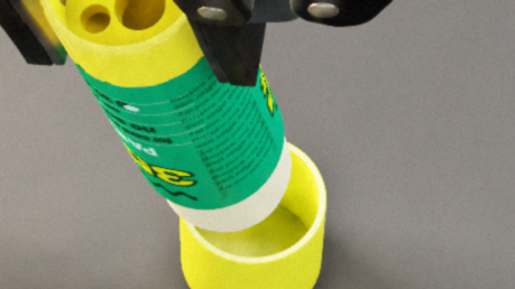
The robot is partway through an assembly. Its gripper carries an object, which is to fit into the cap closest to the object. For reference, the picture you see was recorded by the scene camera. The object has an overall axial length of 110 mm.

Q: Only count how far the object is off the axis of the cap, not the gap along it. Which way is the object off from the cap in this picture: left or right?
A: left
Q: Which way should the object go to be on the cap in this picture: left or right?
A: right
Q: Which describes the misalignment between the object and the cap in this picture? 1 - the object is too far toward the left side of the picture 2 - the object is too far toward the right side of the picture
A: 1
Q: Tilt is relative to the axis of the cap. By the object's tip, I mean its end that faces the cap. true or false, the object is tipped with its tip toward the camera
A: false
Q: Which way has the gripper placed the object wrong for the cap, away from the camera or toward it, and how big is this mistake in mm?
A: Toward the camera, 0.8 mm.
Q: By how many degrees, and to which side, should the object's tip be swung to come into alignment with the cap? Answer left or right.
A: 9 degrees, left
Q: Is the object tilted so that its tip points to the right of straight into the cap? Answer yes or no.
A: yes
